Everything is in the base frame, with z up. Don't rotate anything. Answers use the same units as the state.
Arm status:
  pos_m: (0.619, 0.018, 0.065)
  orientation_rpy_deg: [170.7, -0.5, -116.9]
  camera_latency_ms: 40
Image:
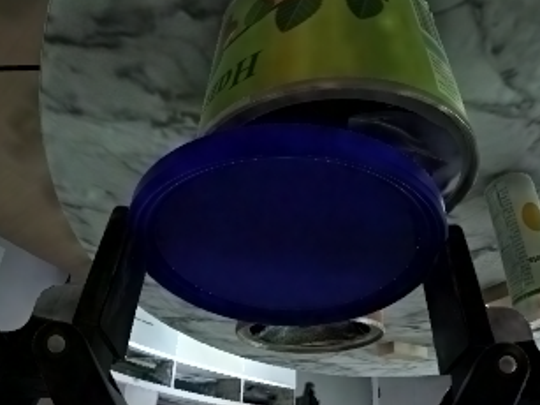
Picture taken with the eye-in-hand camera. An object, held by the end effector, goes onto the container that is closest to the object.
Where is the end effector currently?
(0.619, 0.018, 0.065)
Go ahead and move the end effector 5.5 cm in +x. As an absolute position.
(0.674, 0.018, 0.065)
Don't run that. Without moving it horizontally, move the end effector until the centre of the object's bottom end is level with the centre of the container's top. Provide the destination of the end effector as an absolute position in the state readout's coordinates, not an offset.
(0.619, 0.018, 0.051)
